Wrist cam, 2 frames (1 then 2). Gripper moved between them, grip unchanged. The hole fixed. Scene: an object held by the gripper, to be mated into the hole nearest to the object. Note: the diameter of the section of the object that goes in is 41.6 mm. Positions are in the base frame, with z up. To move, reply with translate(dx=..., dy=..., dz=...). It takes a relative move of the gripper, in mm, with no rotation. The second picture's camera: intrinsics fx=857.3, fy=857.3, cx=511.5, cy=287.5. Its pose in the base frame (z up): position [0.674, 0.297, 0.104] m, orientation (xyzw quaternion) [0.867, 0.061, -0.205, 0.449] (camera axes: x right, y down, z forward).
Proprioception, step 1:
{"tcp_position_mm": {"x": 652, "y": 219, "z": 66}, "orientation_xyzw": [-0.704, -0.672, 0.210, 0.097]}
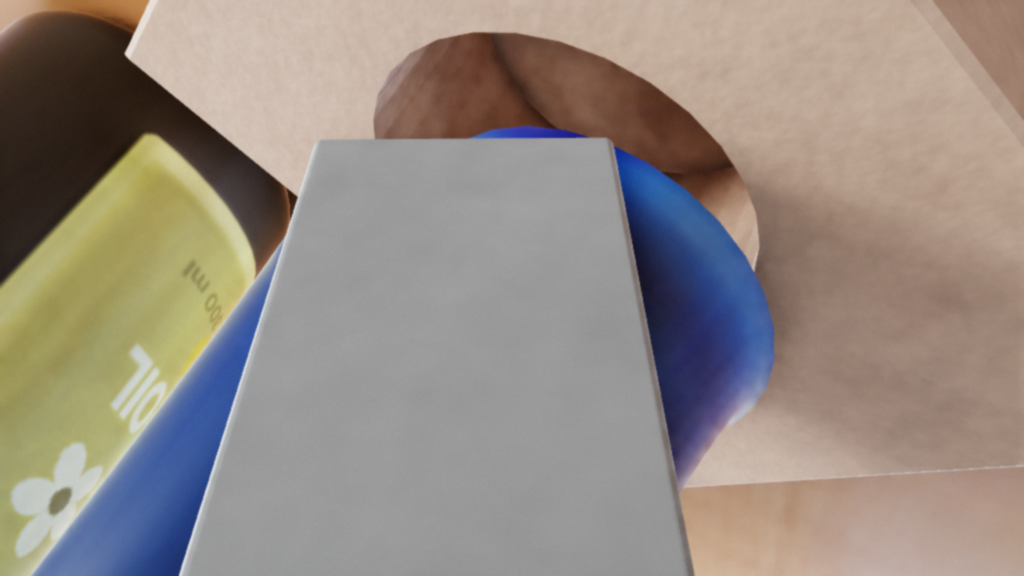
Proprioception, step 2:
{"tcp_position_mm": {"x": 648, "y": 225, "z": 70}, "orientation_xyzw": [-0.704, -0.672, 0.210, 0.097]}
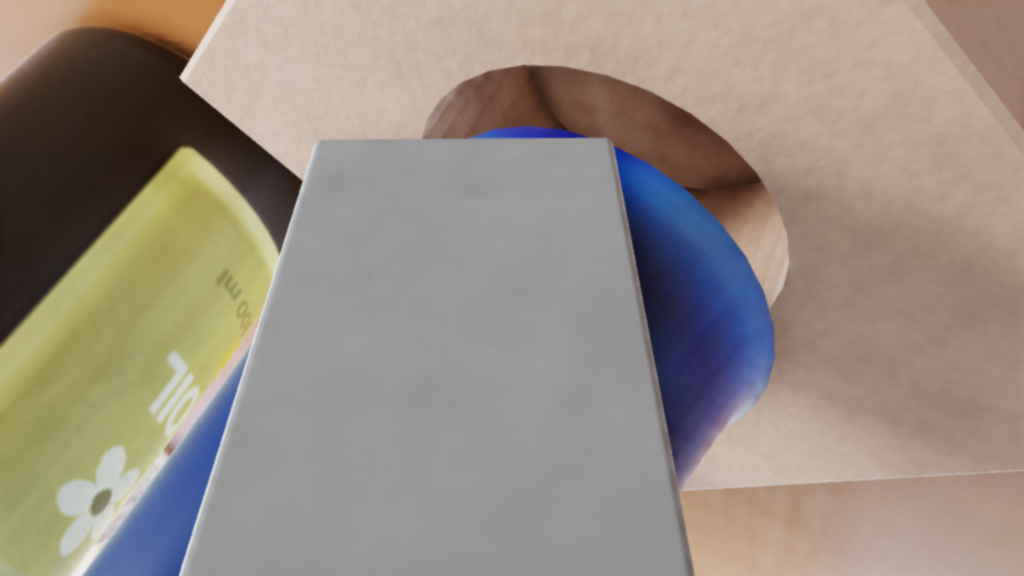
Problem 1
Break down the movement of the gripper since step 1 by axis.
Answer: {"x": -4, "y": 6, "z": 4}
